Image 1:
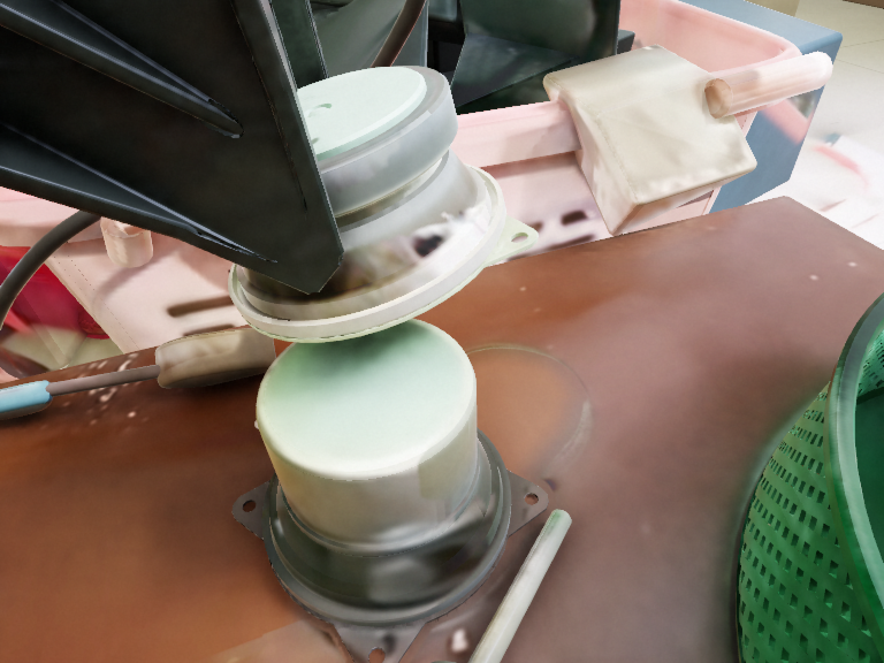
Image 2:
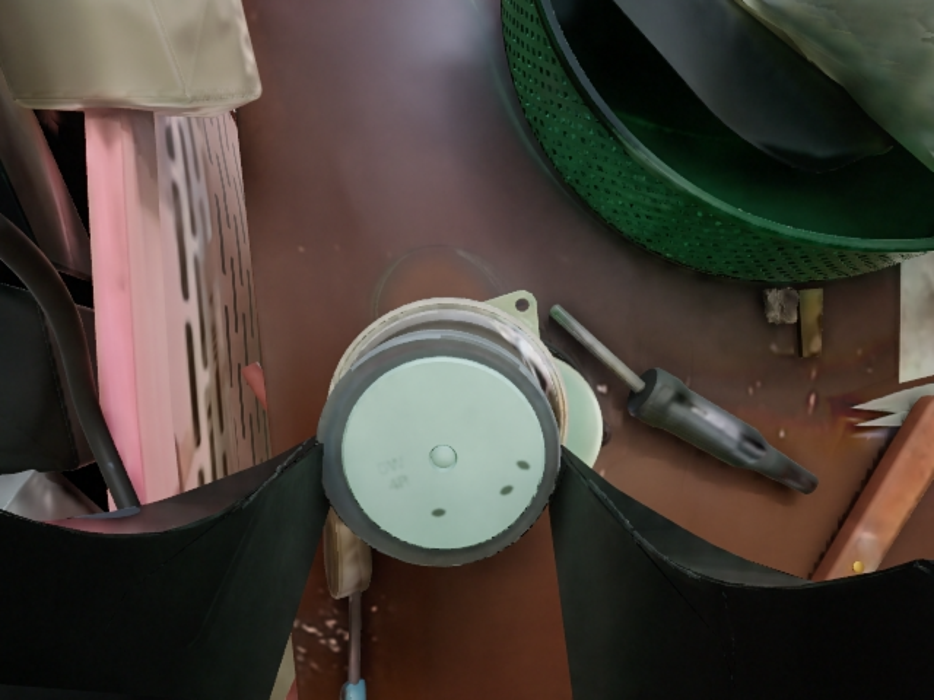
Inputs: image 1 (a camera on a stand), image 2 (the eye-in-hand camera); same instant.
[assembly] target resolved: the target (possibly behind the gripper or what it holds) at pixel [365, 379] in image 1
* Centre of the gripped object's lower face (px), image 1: (369, 246)
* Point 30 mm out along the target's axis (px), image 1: (347, 282)
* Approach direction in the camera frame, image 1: [0.05, 0.76, 0.65]
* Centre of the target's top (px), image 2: (528, 429)
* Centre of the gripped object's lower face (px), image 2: (448, 415)
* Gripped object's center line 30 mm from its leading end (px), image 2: (443, 450)
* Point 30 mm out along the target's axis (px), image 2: (543, 441)
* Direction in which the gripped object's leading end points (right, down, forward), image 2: [0.01, -0.18, 0.98]
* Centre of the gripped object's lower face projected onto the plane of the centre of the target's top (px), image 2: (448, 409)
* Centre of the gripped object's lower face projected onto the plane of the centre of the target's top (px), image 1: (378, 306)
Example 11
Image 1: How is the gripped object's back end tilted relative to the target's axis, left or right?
Left
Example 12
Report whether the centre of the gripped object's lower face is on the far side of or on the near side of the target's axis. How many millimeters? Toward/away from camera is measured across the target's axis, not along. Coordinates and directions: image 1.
Far side, 29.1 mm
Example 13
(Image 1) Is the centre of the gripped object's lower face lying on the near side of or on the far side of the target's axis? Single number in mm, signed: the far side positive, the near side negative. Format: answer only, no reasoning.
29.1
